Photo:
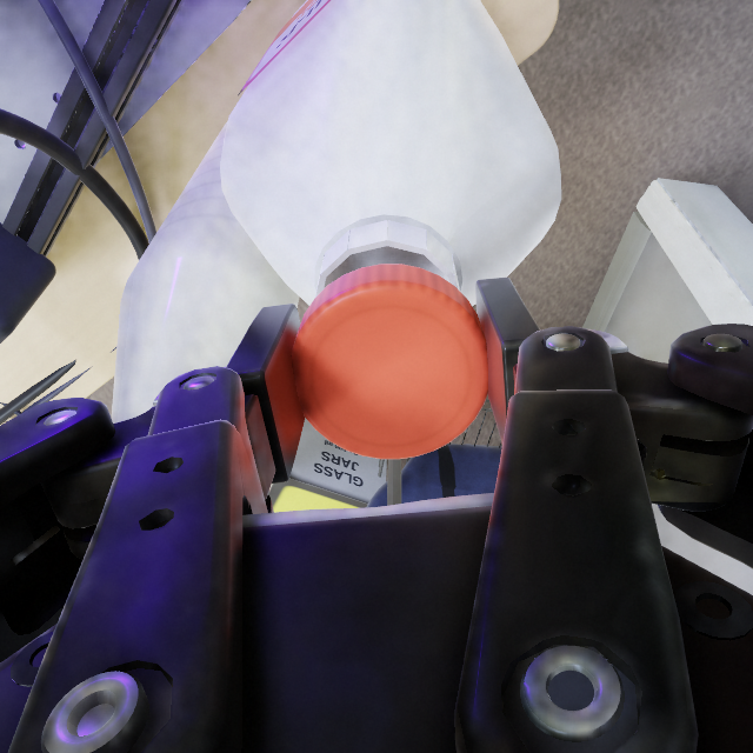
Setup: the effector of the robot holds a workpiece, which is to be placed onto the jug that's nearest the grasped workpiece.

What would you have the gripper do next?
Swing the workpiece's rear end 13° away from the viewer, pivoting on its leading end. Move the workpiece 1.0 mm to the left and 0.9 mm toward the viewer. Then slide it straight on.
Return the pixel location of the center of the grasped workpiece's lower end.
(390, 351)
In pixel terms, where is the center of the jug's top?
(386, 306)
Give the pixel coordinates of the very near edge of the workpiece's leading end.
(392, 261)
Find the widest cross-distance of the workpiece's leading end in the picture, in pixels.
185 px
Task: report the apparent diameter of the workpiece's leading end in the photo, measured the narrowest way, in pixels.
166 px
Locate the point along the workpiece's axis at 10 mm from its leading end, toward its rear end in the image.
(390, 373)
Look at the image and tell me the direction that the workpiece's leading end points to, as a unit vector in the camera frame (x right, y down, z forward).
[0.02, -0.48, 0.88]
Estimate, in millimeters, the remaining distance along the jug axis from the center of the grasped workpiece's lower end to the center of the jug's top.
15.2 mm
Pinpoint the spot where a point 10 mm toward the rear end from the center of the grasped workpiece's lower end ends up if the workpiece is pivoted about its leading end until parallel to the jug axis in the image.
(389, 382)
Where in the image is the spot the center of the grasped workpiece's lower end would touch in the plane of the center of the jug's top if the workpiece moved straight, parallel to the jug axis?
(390, 309)
